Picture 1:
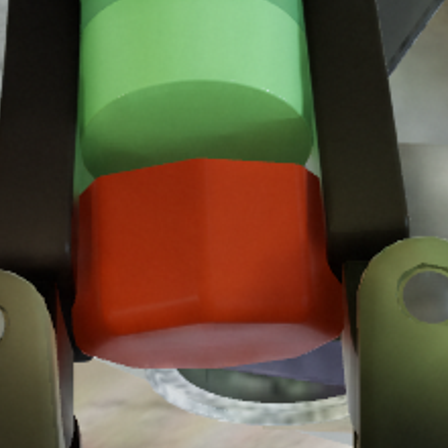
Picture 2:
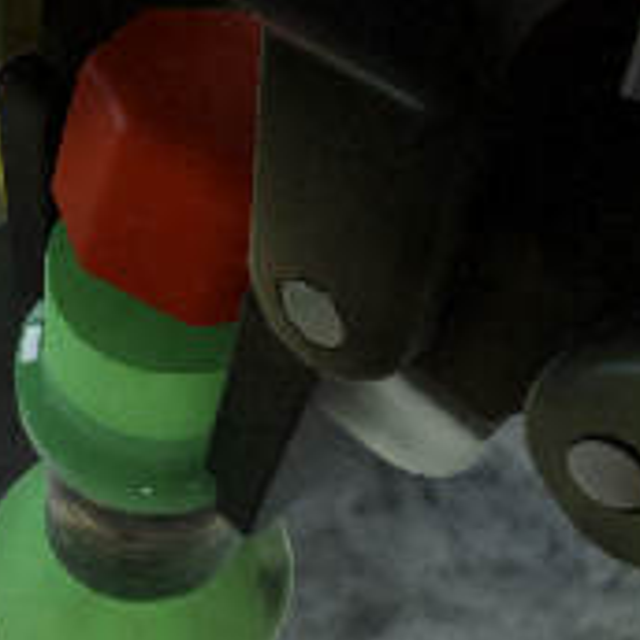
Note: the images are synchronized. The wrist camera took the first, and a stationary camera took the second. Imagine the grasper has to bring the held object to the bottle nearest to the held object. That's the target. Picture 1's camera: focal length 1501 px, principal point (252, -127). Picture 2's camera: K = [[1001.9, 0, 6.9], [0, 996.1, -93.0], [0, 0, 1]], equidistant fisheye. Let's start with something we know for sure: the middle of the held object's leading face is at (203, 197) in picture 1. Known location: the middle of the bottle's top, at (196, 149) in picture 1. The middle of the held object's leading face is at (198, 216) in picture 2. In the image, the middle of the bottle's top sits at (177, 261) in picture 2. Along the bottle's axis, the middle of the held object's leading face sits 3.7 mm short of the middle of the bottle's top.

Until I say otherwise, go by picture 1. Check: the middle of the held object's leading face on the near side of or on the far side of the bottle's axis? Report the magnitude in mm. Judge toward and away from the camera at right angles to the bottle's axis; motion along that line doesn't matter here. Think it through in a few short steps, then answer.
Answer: Picture 1: leading end at (203, 197), bottle at (196, 149)
Picture 2: leading end at (198, 216), bottle at (177, 261)
Let g be the gap along the axis, d the offset away from picture 1's camera, and s the offset to the right in picture 1
s ≈ 0.5 mm
In picture 1 it looks 4.4 mm out along the axis: 0.83 g + 0.55 d = 4.4
In picture 2 it looks 1.3 mm across the axis (right is positive): 0.71 d - 0.7 s = 1.3
Solving: g = 3.8 mm, d = 2.3 mm
Final answer: Far side, 2.3 mm

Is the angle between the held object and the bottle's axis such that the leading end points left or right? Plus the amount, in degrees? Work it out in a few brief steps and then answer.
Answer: Leading end at (203, 197)
10 mm back along its center line: (209, 307)
If it were straight, that would be at (205, 296)
The difference has a component of 3.2 px right
At about 11.32 px/mm, that's 3.2 / 11.32 = 0.3 mm
Its rear end leans asin(0.3 / 10) = 2° that way, so its leading end points left
Final answer: Left, 2°

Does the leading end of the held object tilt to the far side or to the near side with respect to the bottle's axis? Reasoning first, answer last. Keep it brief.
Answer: If it were straight, the held object would be seen about 58° from end-on
It's seen about 74° from end-on
Its rear end leans 74 - 58 = 16° to the far side, so its leading end points to the near side
Final answer: Near side

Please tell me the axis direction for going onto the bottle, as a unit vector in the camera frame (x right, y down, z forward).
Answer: [-0.04, -0.72, 0.69]

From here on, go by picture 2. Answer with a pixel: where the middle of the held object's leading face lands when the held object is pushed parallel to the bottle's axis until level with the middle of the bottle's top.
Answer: (195, 242)

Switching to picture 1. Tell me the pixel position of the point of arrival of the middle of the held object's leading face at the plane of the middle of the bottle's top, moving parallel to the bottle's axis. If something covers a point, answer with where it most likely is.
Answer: (202, 163)
